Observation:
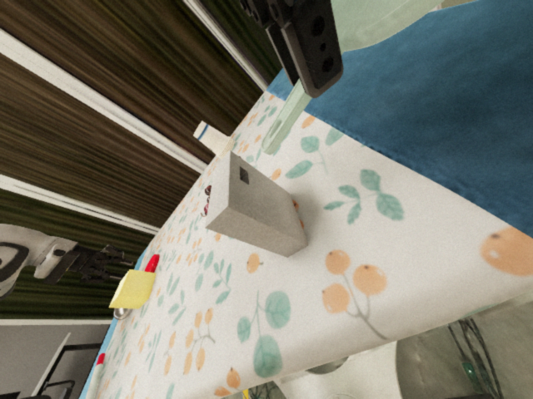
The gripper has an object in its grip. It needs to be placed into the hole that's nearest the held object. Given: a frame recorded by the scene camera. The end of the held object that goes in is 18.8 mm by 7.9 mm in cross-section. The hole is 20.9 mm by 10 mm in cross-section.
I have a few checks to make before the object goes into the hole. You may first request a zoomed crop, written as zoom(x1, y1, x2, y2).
zoom(220, 50, 370, 200)
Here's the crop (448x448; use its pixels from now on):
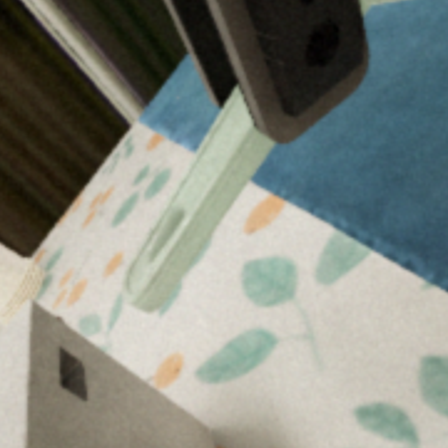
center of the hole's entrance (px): (72, 373)
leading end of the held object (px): (134, 301)
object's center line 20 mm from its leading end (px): (175, 239)
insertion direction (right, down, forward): [-0.69, 0.58, 0.42]
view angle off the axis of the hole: 65 degrees
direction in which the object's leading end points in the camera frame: [-0.54, 0.65, 0.53]
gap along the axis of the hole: 27.7 mm
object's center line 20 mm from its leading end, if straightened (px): (186, 248)
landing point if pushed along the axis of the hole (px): (72, 365)
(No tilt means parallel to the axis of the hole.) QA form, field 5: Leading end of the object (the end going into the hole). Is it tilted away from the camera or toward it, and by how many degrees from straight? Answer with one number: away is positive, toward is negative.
5°
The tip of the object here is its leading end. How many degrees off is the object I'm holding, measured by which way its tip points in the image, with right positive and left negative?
10°
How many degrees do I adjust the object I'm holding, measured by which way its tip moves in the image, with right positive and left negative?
-10°
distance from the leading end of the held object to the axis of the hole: 4.1 mm
